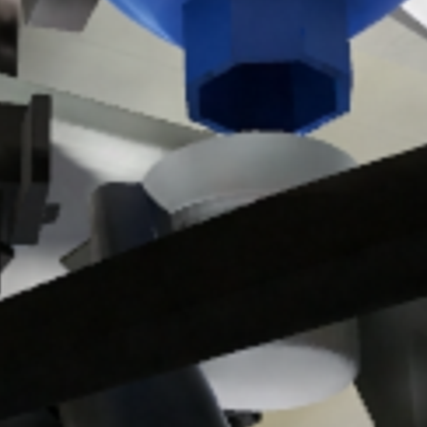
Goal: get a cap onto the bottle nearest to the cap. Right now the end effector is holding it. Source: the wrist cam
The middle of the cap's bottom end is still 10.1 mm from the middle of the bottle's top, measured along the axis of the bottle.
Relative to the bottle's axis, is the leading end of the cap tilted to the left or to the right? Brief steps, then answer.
Leading end at (250,185)
20 mm back along its center line: (266,350)
If it were straight, that would be at (259,351)
The difference has a component of 7.0 px to the right
At about 9.57 px/mm, that's 7.0 / 9.57 = 0.7 mm
Its back end leans asin(0.7 / 20) = 2° that way, so its leading end points to the left
Answer: Left
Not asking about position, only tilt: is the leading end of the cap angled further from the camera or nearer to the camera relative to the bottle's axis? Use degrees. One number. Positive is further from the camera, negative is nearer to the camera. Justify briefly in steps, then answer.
If it were straight, the cap would be seen about 62° from end-on
It's seen about 61° from end-on
Its back end leans 62 - 61 = 1° nearer to the camera, so its leading end points further from the camera
Answer: 1
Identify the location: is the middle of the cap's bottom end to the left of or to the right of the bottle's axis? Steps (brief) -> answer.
Leading end at (250,185), bottle at (268,99)
Gap along the axis ≈ 10.1 mm
Pushed straight on, it lands at (246,109)
Its miss has a component of 22.3 px to the left
Scale that way ≈ 8.8 px/mm
Offset = 22.3 / 8.8 = 2.5 mm
Answer: Left
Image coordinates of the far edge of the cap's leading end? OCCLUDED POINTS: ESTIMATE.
(254,235)
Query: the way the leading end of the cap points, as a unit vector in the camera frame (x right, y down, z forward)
[0.01, -0.86, 0.51]
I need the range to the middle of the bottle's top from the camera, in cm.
17.3 cm
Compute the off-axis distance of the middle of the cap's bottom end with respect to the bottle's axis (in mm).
3.2 mm
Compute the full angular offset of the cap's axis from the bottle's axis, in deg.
2°
